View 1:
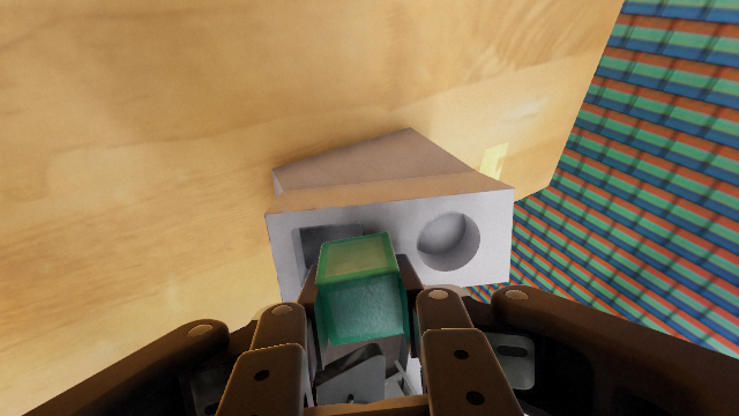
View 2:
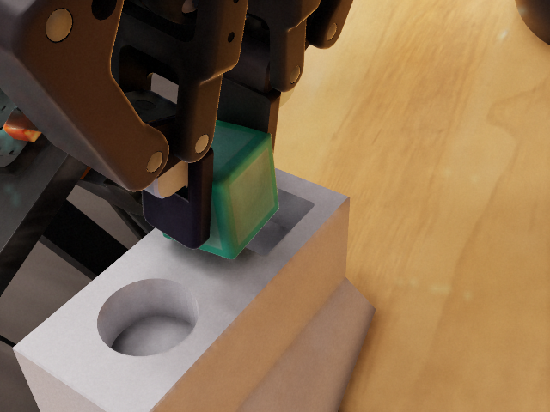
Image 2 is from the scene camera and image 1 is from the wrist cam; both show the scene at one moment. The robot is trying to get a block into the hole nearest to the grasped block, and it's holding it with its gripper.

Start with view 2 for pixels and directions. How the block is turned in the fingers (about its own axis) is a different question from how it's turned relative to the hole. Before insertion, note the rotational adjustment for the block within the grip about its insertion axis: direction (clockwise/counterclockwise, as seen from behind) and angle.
Clockwise, 5°

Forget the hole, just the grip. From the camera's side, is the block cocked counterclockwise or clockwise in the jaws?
counterclockwise

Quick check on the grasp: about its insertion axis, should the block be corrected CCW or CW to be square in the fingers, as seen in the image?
CW

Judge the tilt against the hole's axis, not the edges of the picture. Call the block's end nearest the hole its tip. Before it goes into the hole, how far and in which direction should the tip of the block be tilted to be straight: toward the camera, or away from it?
3° away from the camera

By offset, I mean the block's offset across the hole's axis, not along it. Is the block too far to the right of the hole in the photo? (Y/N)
N

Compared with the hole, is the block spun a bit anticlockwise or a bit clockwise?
anticlockwise

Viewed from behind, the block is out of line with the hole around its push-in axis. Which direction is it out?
Counterclockwise

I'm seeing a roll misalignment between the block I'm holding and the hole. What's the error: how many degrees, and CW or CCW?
4° CCW

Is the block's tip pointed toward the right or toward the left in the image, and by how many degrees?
Toward the right, 3°

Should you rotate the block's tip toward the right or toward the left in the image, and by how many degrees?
Toward the left, 3°

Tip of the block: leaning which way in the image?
Right

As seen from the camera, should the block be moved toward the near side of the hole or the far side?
far

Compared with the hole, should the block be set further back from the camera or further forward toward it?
Further back
